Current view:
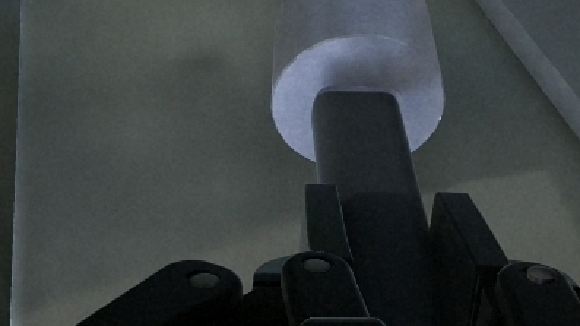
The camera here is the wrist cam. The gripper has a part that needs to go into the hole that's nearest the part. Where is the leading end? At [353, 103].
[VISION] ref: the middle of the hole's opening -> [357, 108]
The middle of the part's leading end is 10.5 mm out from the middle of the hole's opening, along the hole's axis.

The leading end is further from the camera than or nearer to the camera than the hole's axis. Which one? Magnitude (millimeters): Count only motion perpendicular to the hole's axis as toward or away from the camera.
10.6 mm nearer
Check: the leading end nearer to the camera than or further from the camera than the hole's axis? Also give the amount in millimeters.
10.6 mm nearer
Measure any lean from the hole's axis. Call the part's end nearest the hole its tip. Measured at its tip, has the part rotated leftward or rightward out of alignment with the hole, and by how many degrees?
Leftward, 4°
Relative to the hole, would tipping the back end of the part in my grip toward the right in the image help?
No
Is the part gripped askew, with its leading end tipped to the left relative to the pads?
yes
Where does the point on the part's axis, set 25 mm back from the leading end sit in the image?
[363, 163]
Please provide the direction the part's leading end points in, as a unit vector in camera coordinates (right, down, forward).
[-0.04, -0.70, 0.71]
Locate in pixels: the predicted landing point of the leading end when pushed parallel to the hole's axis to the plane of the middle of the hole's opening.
[351, 80]
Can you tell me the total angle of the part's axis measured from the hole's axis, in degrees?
4
